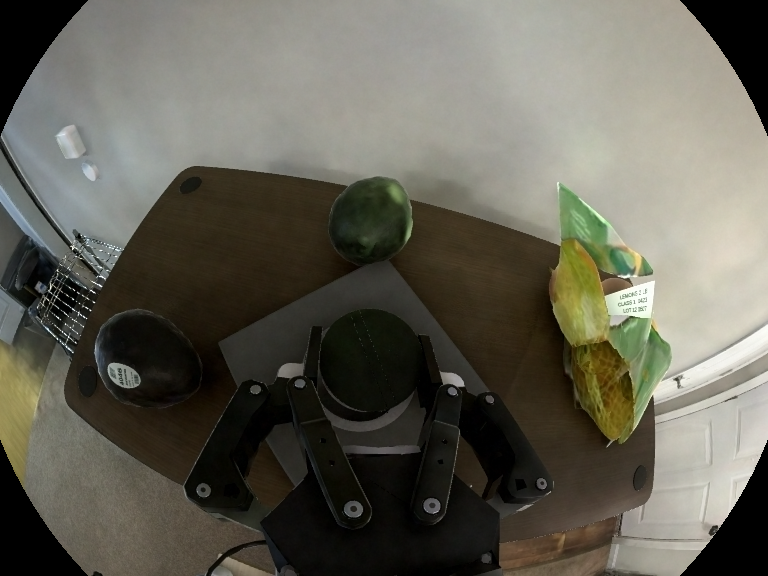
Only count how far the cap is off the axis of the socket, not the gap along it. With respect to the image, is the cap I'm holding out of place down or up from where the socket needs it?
up
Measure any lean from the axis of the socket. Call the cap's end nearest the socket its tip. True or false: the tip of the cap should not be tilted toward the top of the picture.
True
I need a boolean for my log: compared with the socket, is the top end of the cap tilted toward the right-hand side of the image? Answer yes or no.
yes
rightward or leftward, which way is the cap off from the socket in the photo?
rightward
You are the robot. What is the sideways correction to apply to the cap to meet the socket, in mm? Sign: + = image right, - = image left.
-4.1 mm
